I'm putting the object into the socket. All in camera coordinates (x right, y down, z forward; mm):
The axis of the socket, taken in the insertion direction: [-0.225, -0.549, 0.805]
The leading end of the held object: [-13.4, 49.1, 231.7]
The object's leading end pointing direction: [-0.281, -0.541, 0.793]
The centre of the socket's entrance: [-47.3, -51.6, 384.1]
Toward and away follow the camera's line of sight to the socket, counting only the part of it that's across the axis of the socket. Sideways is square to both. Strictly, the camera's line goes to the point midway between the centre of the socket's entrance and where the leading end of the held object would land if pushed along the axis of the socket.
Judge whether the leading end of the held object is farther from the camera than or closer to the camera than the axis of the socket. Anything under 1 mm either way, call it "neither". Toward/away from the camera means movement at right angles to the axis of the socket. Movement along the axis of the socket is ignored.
closer

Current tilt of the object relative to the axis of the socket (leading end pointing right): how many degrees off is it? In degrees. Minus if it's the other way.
-3

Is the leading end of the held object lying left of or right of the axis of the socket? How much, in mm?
7.5 mm left
